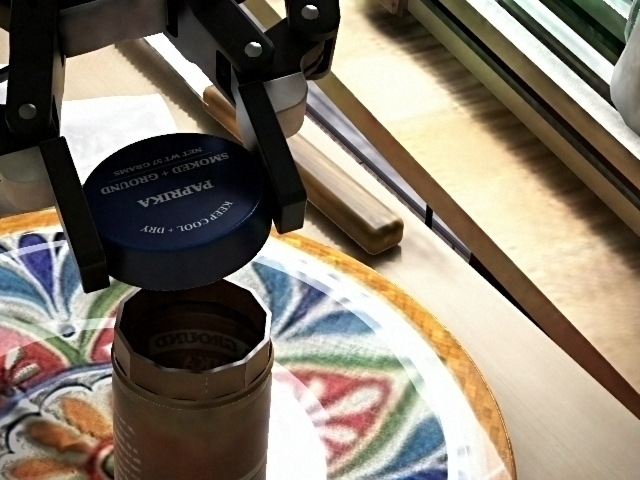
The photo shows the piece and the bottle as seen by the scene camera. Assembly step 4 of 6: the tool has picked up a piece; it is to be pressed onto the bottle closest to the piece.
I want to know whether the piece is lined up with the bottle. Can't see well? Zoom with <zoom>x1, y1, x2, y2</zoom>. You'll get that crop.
<zoom>10, 120, 300, 410</zoom>
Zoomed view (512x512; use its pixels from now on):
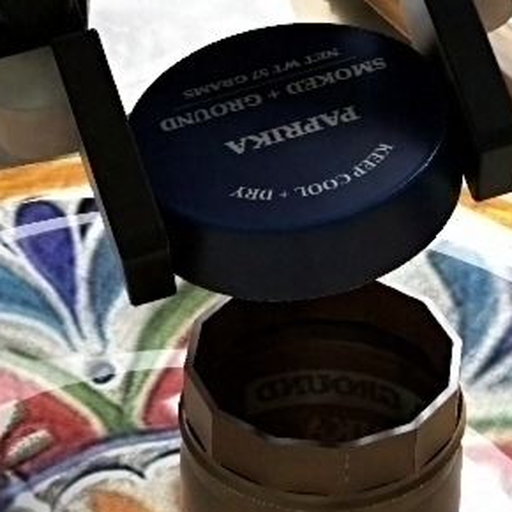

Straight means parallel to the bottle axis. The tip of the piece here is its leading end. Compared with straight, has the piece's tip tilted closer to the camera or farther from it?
Farther from the camera.

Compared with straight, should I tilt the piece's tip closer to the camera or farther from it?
Closer to the camera.

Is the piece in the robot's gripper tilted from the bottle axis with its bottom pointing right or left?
right

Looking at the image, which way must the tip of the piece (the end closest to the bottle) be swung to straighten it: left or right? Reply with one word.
left

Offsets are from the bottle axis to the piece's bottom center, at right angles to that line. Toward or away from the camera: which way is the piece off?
Away from the camera

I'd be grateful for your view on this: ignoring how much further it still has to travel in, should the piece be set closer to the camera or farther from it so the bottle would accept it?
closer

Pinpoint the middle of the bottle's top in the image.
(324,353)

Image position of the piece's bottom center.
(299,188)

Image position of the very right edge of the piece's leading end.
(463,174)

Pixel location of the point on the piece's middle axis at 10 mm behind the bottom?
(290,138)

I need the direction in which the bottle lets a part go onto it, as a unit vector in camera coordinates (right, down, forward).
[-0.08, 0.78, 0.62]

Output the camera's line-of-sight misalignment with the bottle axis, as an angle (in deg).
48°

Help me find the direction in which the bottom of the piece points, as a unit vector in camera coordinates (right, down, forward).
[0.07, 0.75, 0.66]

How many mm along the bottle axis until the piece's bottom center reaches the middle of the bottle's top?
28 mm
